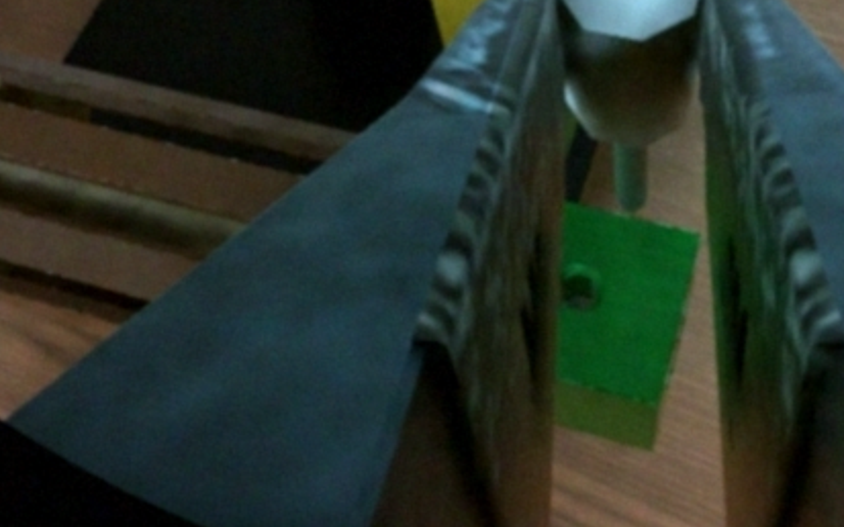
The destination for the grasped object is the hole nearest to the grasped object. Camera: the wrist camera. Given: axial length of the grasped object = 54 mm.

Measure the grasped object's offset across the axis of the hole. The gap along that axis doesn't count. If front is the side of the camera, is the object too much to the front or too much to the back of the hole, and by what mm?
Too much to the back, 6.8 mm.

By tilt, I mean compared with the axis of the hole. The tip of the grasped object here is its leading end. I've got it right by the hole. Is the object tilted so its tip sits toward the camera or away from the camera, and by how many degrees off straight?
Tip away from the camera, 2°

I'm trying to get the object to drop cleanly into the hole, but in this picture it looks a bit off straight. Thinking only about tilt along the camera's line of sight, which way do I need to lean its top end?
Away from the camera

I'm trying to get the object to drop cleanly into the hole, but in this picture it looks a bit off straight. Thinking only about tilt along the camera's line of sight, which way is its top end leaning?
Toward the camera

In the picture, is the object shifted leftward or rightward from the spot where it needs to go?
It's shifted rightward.

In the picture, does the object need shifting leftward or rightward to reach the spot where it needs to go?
It needs shifting leftward.
